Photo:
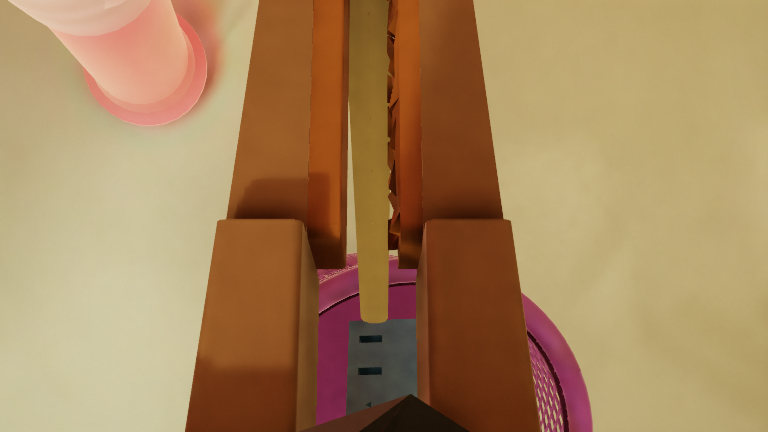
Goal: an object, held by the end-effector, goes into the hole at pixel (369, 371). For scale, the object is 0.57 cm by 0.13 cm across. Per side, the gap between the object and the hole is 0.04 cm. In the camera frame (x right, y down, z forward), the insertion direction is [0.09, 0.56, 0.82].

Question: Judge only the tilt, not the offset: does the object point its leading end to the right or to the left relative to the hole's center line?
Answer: Left

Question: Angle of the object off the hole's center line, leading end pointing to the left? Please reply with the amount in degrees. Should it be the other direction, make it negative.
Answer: +5

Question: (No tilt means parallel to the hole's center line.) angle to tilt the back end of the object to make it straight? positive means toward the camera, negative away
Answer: -4°

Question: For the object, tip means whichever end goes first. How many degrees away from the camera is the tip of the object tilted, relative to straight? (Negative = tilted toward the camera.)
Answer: 4°

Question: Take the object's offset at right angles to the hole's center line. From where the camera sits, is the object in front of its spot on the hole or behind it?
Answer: in front

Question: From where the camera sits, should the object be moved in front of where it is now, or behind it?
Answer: behind

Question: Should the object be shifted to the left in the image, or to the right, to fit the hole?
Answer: It should be shifted to the left.

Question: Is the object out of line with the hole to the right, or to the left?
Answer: right

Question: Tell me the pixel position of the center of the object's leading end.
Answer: [374, 320]

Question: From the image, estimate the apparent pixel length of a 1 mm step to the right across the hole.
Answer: 3.6

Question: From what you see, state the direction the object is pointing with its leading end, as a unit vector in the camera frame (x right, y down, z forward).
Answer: [0.00, 0.52, 0.86]

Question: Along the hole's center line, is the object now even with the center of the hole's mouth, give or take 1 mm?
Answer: No

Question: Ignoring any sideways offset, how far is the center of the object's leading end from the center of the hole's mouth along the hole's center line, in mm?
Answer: 53.1 mm
